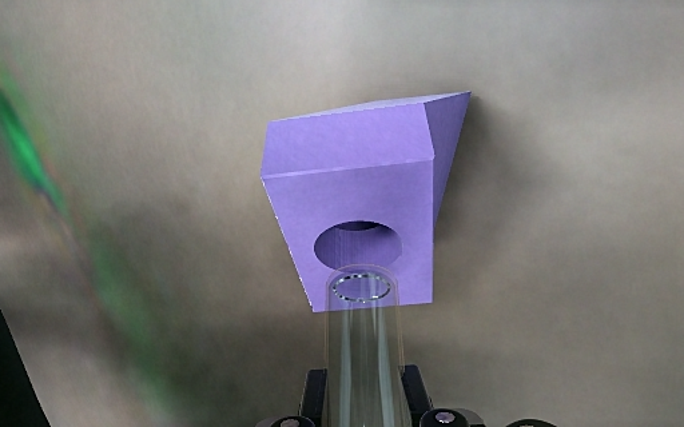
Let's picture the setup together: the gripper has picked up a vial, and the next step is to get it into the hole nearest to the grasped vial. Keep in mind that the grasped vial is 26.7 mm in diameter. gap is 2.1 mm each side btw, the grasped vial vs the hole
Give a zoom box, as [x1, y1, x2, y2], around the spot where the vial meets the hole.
[250, 147, 530, 427]
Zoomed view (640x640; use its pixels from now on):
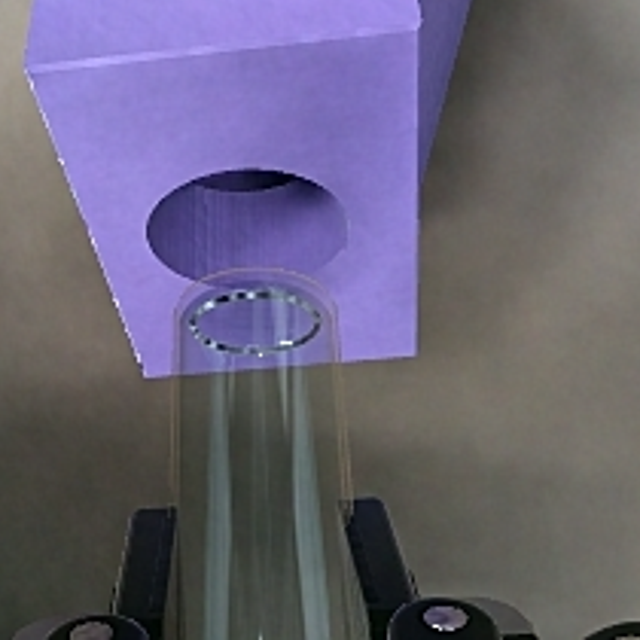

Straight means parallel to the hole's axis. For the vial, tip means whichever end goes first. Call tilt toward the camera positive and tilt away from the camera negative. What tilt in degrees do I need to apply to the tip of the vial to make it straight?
-5°

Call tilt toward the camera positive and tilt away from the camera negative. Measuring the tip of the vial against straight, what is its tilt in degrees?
+5°

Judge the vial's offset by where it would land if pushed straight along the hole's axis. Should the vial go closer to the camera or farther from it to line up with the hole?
Closer

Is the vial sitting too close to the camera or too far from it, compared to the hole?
Too far

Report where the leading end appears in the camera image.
x=254, y=302

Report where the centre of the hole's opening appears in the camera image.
x=247, y=233

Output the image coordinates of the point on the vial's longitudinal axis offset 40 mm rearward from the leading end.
x=262, y=553

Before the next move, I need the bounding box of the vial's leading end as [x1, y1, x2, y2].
[177, 263, 333, 336]

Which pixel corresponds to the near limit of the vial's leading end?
x=253, y=263

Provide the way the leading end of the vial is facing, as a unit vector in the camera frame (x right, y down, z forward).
[0.00, -0.81, 0.58]

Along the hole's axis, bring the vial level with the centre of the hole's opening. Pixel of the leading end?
x=254, y=295

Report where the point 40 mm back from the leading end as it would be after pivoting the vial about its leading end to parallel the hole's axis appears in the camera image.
x=266, y=546
